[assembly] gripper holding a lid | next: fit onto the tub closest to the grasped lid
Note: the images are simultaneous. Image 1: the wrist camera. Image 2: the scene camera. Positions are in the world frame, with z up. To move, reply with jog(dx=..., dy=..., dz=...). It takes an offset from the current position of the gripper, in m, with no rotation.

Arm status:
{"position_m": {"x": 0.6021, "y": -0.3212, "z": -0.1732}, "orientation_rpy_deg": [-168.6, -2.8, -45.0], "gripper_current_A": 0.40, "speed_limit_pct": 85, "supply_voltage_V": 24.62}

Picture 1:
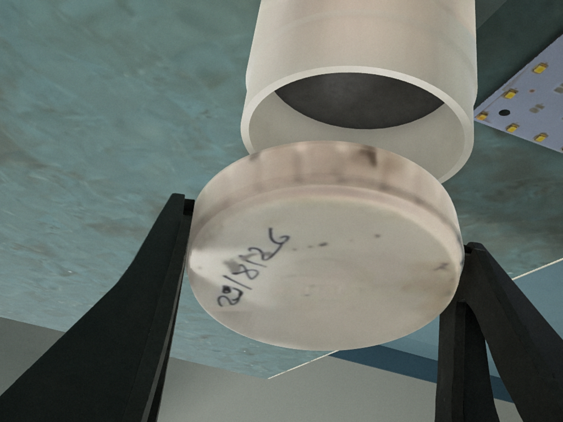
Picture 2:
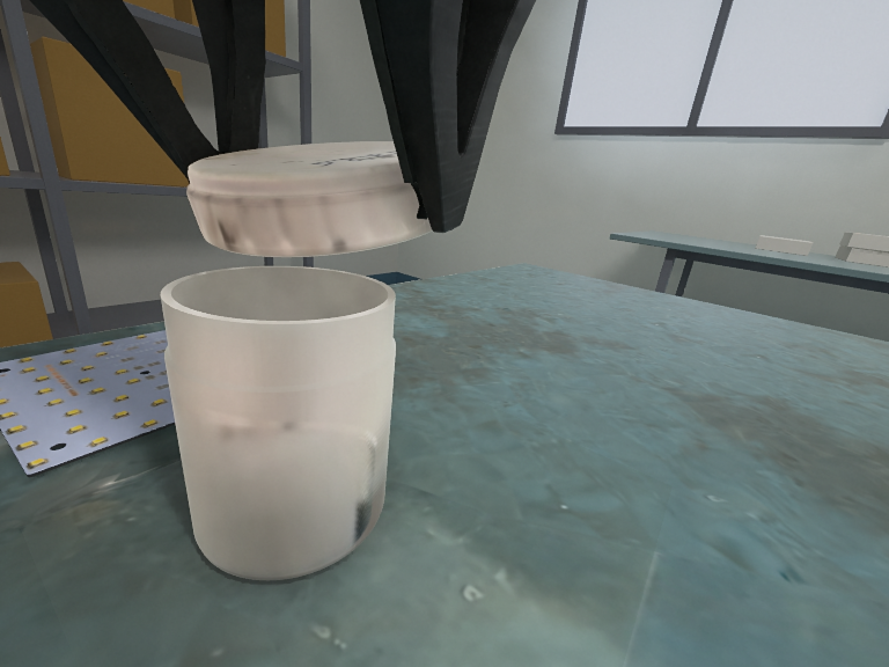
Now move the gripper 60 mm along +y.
jog(dx=0.0000, dy=0.0600, dz=0.0000)

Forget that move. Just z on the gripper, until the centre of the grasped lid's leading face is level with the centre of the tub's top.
jog(dx=0.0000, dy=0.0000, dz=-0.0172)
